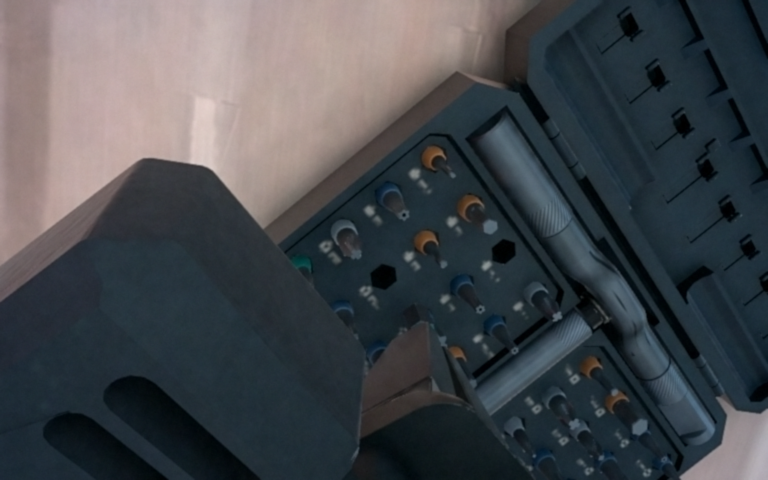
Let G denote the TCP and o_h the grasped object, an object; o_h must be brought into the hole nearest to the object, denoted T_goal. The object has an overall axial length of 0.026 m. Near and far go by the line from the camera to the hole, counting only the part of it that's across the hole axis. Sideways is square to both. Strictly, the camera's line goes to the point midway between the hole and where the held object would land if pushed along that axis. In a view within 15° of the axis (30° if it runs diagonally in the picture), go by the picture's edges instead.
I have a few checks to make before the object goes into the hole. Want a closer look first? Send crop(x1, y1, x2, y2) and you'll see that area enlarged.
crop(350, 230, 460, 340)
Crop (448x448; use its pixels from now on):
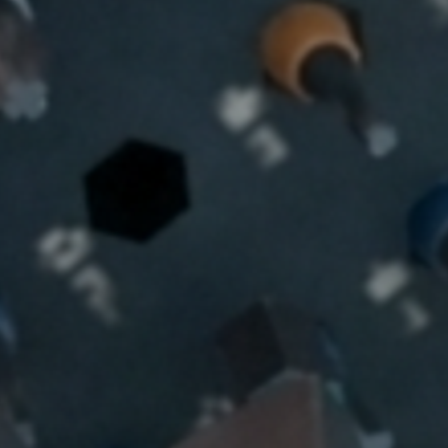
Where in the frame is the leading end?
(265, 341)
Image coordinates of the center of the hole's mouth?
(137, 191)
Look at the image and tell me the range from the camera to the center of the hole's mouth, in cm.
20.8 cm
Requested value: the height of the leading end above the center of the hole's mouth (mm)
11
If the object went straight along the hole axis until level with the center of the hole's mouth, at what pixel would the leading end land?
(218, 267)
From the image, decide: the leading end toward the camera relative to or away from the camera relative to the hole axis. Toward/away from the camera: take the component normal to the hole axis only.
Away
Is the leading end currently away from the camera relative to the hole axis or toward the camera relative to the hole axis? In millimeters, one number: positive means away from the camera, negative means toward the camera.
8
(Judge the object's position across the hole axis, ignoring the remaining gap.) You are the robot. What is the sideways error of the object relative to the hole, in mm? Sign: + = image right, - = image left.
+2 mm
